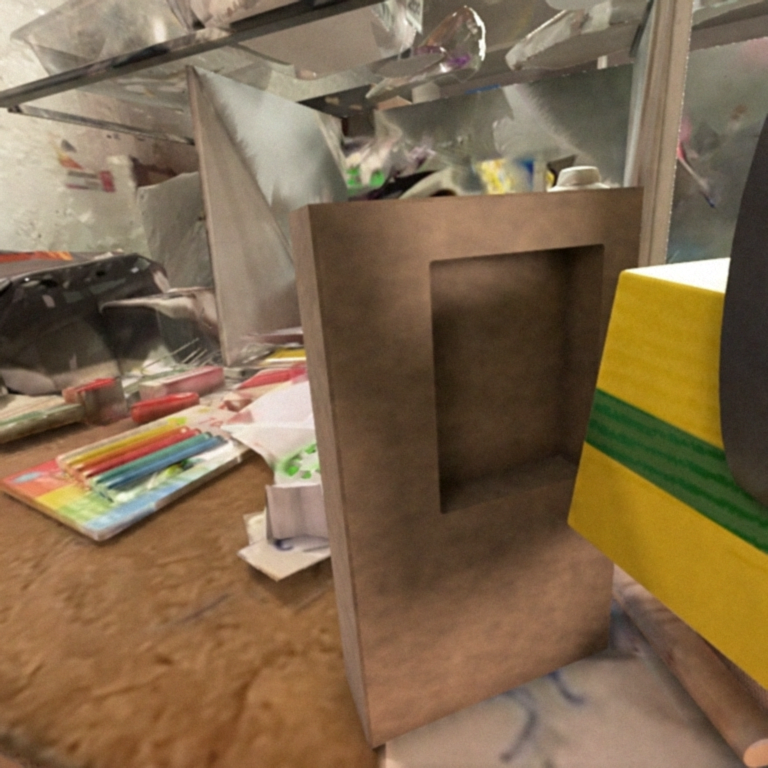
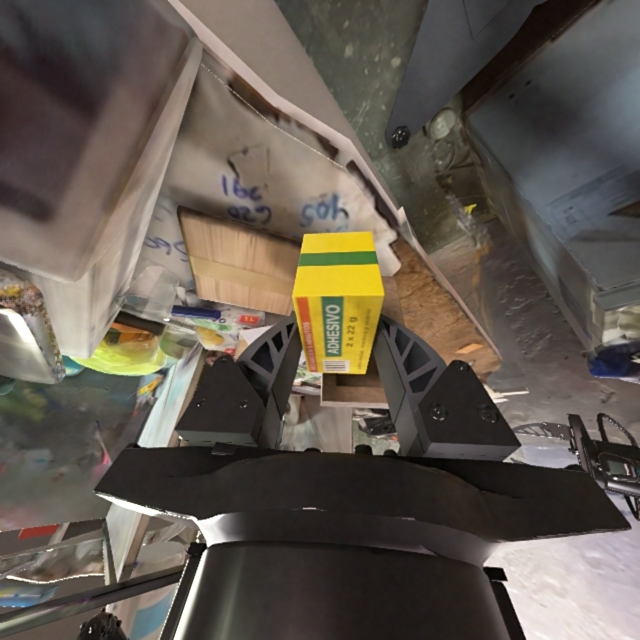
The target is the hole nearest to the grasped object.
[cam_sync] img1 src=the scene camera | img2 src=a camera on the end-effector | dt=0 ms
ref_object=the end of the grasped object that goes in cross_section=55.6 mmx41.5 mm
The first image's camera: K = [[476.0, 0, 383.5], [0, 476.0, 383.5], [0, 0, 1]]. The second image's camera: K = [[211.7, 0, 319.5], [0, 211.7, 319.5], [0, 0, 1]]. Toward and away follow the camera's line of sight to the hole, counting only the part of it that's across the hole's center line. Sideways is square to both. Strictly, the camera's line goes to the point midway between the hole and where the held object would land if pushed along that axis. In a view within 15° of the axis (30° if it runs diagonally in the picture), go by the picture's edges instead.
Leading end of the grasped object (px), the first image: (657, 392)
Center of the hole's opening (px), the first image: (521, 381)
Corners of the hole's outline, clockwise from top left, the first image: (428, 260), (604, 243), (591, 473), (440, 515)
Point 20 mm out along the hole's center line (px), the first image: (583, 407)
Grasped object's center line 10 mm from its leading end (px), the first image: (704, 412)
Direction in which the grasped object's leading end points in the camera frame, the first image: [-0.45, -0.38, 0.81]
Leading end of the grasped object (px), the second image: (336, 341)
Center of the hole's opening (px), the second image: (360, 353)
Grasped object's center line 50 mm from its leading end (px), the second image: (335, 296)
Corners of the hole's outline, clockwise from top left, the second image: (335, 323), (381, 325), (390, 388), (335, 386)
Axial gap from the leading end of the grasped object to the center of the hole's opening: 17 mm
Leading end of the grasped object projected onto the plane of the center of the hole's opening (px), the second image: (334, 349)
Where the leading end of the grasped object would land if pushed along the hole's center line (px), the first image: (599, 374)
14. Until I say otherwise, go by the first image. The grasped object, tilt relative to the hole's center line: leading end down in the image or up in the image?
Up
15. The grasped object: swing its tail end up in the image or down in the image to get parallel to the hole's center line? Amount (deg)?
Up, 5°
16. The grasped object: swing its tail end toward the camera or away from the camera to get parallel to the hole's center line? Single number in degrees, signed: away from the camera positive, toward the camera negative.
-10
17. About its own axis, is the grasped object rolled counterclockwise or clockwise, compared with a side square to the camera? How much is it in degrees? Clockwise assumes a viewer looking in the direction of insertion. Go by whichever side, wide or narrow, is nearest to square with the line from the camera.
Counterclockwise, 25°
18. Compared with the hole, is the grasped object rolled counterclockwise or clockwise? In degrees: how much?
Clockwise, 1°
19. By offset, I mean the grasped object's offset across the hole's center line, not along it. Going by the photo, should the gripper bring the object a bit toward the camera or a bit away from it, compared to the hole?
A bit toward the camera, 21 mm.
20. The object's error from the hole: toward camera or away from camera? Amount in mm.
Away from camera, 21 mm.
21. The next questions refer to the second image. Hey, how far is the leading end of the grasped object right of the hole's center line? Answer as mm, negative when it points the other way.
-22
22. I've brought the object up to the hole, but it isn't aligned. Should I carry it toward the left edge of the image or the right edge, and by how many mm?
The right edge, 22 mm
